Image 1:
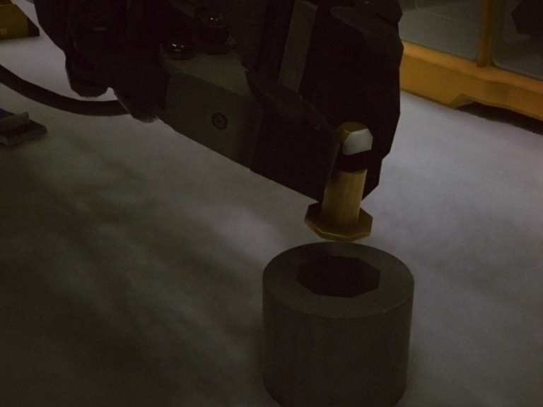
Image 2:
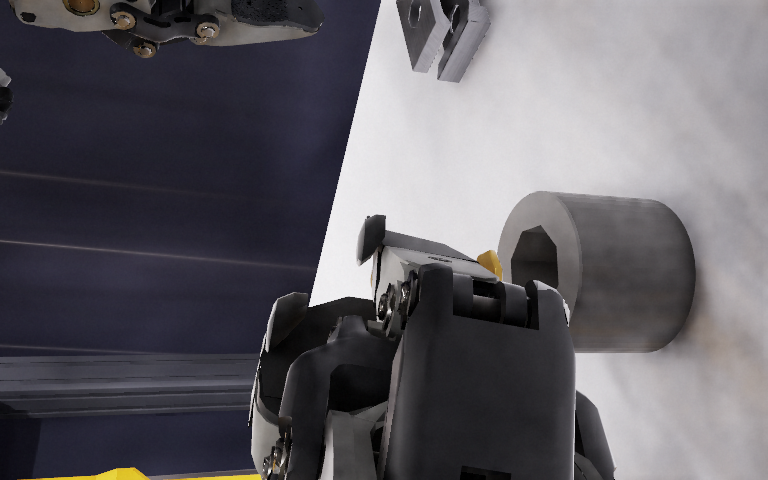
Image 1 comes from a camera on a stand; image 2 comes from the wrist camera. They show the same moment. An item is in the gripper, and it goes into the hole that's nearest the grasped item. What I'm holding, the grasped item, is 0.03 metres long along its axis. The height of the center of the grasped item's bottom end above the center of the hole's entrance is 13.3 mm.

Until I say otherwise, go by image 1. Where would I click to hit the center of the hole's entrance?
(338, 275)
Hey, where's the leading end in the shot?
(338, 224)
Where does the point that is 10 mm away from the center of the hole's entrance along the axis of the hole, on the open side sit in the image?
(339, 243)
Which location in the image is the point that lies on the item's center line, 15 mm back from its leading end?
(346, 176)
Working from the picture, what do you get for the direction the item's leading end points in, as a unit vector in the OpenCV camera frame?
[-0.11, 0.85, 0.52]
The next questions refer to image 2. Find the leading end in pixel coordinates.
(489, 288)
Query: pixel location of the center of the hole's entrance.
(533, 271)
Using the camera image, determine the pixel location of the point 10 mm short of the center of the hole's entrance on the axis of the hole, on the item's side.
(498, 270)
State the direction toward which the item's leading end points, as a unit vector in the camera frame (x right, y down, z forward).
[0.97, 0.12, 0.21]
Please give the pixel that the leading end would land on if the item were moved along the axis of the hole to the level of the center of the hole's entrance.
(536, 290)
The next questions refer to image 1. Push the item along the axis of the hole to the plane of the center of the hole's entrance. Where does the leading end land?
(336, 266)
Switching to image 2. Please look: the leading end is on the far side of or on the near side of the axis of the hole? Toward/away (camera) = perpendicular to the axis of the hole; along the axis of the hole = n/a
near side
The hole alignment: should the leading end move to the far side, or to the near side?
far side
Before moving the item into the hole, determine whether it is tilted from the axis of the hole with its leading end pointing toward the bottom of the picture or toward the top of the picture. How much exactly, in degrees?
5 degrees down
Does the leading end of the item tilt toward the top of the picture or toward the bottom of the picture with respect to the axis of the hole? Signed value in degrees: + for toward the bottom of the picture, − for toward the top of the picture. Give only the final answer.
5
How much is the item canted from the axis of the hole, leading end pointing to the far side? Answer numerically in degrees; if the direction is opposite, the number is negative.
-8
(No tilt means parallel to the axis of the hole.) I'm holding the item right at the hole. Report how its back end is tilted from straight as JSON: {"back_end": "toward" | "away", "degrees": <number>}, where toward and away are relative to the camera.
{"back_end": "away", "degrees": 8}
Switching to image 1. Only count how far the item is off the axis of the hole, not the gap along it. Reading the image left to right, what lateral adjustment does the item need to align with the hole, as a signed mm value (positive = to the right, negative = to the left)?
+0.6 mm
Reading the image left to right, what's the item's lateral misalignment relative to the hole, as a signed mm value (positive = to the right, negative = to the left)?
-0.6 mm
